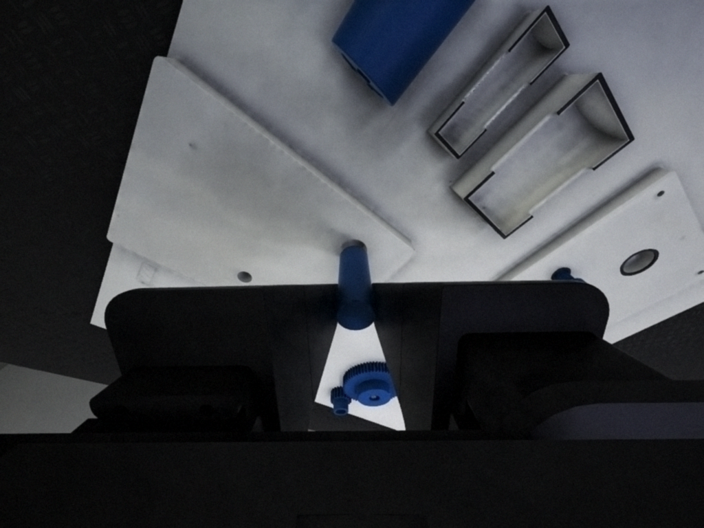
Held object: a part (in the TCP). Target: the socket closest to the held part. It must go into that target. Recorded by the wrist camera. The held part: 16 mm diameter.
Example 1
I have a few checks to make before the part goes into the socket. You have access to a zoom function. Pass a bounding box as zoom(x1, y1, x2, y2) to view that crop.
zoom(250, 220, 390, 360)
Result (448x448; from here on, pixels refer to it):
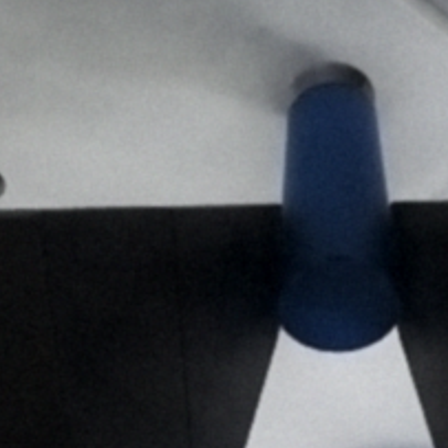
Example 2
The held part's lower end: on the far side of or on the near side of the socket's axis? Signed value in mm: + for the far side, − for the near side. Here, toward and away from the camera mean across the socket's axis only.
-2
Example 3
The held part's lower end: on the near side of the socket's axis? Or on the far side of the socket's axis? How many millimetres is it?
near side, 2 mm
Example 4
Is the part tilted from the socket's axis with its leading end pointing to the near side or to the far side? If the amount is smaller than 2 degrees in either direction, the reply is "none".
far side
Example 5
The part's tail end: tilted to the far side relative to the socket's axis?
no
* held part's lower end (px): (332, 121)
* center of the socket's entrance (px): (330, 101)
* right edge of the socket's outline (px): (375, 99)
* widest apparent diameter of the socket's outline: 88 px
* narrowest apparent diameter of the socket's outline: 74 px
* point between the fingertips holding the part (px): (342, 228)
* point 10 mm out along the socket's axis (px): (331, 130)
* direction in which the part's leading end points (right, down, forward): [-0.01, -0.50, 0.87]
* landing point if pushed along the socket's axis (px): (330, 90)
